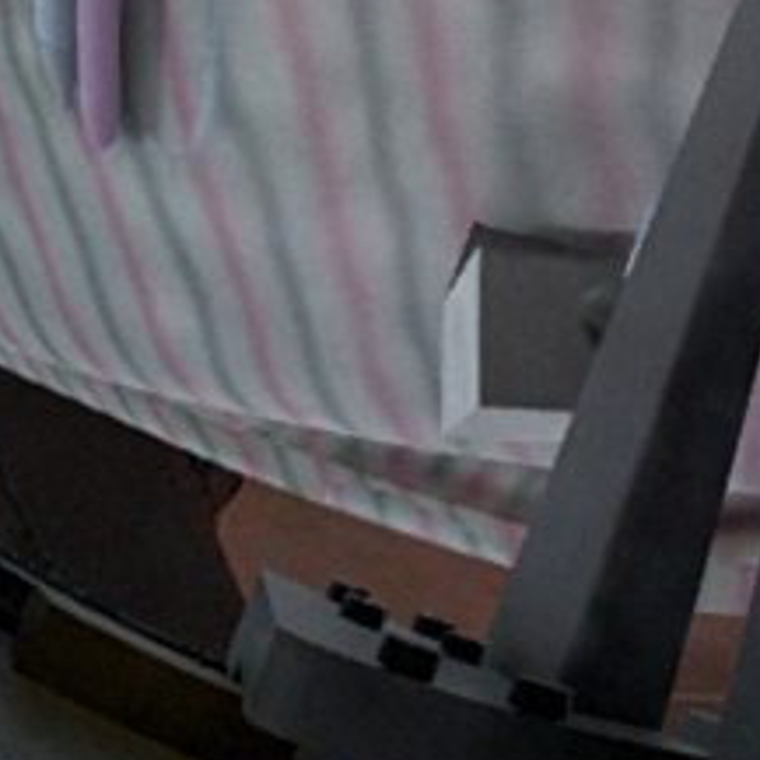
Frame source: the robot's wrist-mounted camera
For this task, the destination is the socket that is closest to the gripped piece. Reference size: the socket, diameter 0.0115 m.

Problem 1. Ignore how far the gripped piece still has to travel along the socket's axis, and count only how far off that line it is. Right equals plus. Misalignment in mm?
-2 mm
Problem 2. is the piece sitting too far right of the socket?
no
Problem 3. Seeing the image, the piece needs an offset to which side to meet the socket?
The right
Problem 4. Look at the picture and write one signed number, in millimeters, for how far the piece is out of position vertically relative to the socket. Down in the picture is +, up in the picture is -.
-3 mm
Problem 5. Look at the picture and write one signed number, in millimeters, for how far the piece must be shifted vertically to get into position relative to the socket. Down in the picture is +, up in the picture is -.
+3 mm
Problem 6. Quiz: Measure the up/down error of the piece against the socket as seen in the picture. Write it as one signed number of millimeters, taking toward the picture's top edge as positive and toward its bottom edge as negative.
+3 mm
